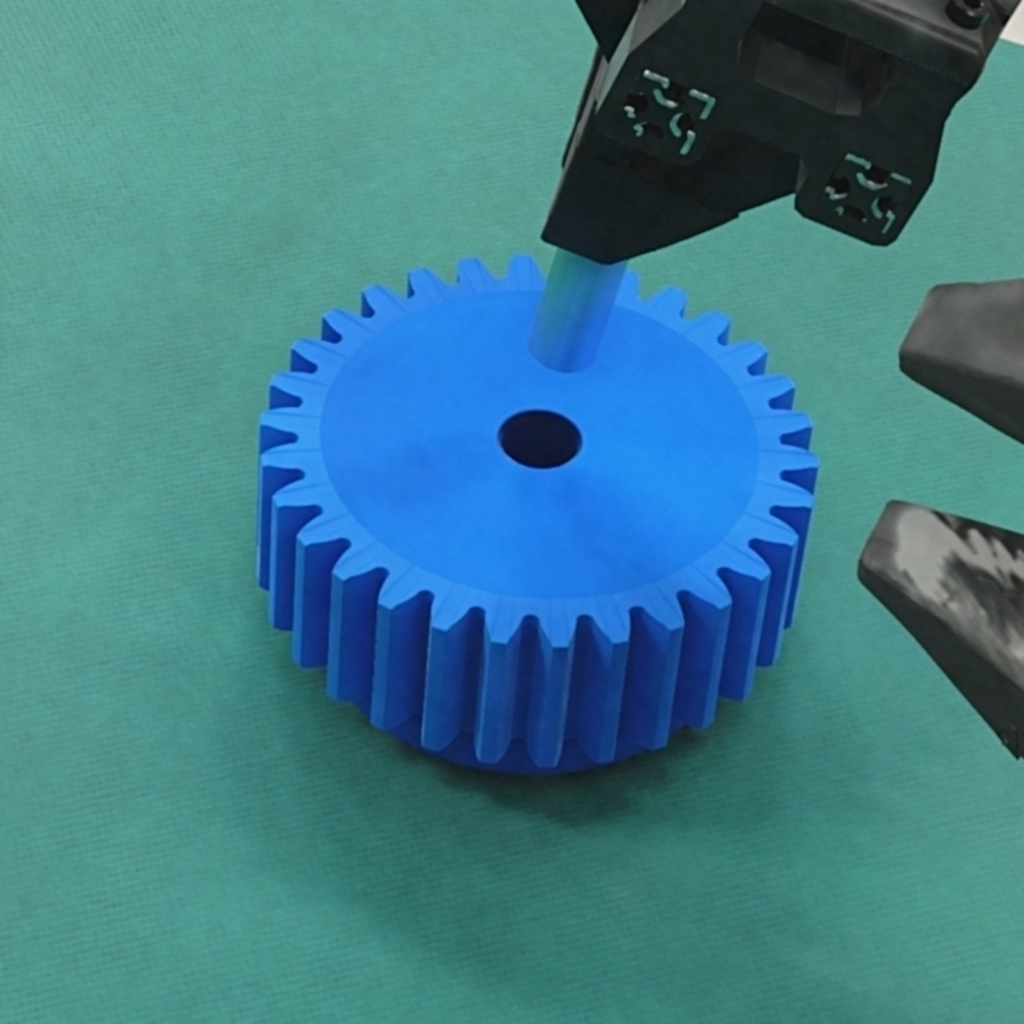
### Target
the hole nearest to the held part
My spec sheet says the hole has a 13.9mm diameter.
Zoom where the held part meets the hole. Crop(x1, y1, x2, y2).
crop(390, 200, 700, 510)
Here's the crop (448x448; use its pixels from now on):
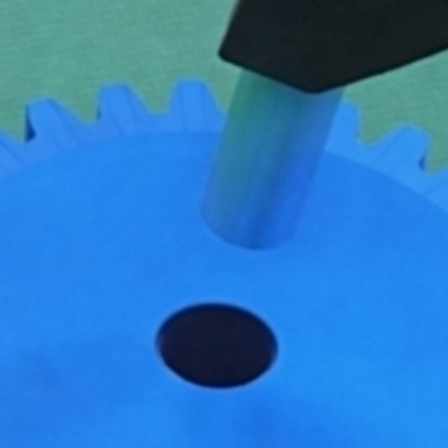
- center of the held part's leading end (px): x=248, y=215
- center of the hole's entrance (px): x=216, y=344
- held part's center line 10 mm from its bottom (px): x=267, y=155
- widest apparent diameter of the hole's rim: 116 px
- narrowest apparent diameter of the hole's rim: 80 px
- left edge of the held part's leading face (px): x=198, y=204
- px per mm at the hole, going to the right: 8.3
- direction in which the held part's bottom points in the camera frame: [-0.22, 0.67, 0.71]

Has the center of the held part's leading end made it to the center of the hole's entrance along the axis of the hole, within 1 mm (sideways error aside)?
no
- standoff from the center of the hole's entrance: 18.6 mm
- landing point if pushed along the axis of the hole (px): x=236, y=328
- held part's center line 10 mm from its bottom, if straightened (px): x=254, y=152

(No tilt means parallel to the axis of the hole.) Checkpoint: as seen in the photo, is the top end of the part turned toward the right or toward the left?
right

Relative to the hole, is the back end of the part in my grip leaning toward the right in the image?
Yes

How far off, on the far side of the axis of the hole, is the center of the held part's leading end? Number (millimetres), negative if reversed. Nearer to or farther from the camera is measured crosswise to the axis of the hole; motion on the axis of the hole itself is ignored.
3.2

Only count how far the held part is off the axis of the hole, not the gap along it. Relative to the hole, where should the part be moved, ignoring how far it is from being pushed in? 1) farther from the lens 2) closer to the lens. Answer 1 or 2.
2

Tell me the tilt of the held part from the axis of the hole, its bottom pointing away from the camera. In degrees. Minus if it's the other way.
1

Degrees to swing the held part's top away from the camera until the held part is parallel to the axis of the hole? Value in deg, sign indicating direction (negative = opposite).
1

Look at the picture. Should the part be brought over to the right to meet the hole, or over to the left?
left
